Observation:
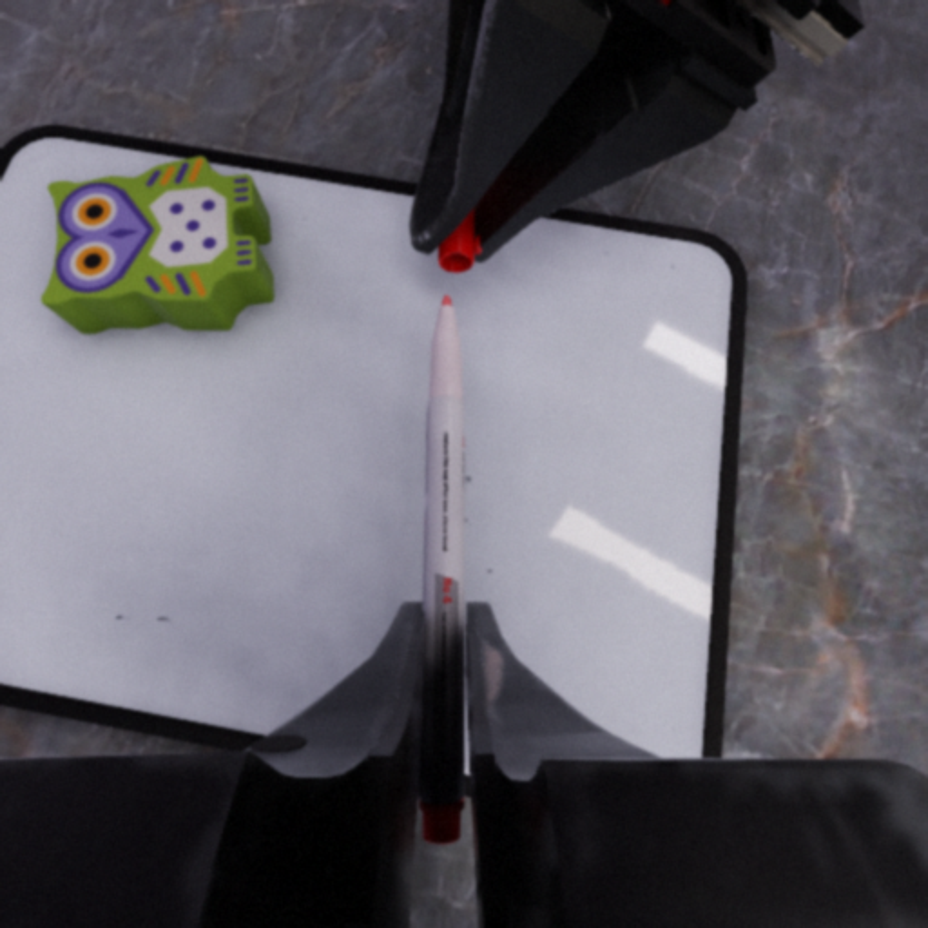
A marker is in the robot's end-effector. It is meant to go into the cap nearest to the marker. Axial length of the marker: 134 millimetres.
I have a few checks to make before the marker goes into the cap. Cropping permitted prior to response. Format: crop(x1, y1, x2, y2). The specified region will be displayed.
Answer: crop(320, 240, 520, 440)
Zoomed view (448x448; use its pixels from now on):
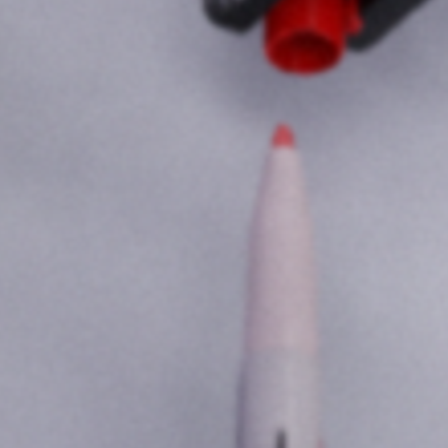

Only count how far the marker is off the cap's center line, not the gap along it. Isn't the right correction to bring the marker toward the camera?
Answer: No

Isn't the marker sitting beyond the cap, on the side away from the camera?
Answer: No

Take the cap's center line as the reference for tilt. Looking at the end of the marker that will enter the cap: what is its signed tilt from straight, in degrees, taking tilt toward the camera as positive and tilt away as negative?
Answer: -2°

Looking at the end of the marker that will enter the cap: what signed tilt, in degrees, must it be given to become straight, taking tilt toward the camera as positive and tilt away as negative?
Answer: 2°

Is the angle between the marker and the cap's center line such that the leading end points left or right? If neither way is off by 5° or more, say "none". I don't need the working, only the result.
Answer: none

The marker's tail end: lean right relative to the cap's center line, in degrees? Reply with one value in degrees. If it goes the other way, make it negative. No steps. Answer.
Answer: 0

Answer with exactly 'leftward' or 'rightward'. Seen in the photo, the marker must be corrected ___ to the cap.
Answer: rightward

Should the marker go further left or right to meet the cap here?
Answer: right
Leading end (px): (283, 126)
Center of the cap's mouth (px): (304, 52)
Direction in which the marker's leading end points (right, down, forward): [0.00, -0.96, 0.29]

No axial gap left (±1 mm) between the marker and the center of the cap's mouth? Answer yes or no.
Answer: No
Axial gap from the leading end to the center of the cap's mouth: 13.0 mm
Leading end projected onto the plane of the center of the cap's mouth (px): (283, 36)
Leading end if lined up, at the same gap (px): (304, 141)
